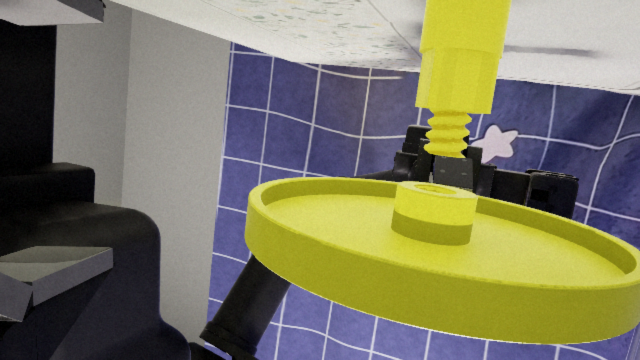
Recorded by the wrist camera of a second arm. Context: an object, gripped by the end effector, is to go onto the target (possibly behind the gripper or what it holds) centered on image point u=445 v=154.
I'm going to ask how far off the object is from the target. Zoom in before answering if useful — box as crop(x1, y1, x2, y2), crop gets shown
crop(360, 130, 520, 290)
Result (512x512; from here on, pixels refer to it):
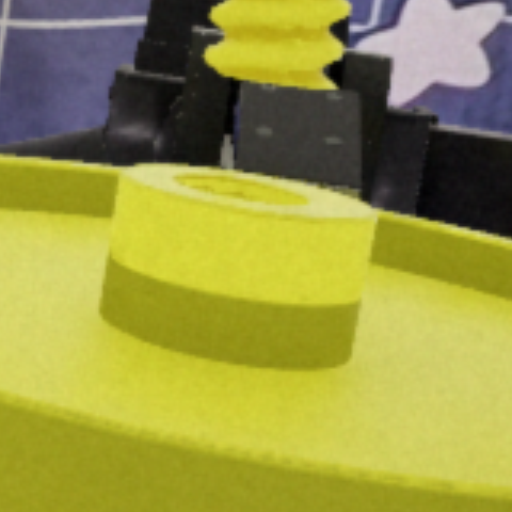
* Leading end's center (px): [246, 189]
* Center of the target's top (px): [274, 79]
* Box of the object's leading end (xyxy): [121, 163, 377, 218]
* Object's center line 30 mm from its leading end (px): [217, 365]
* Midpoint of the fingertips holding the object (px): [283, 250]
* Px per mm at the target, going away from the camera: 0.4
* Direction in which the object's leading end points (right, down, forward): [0.13, -0.98, -0.16]
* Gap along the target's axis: 1.78 cm
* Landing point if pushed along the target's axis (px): [263, 81]
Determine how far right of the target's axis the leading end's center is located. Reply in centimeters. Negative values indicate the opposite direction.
-0.16
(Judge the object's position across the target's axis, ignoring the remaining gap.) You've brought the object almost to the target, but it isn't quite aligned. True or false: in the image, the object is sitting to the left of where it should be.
True
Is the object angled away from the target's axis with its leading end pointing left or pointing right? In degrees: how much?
Right, 1°
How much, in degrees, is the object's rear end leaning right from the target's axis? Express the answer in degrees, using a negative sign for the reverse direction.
-1
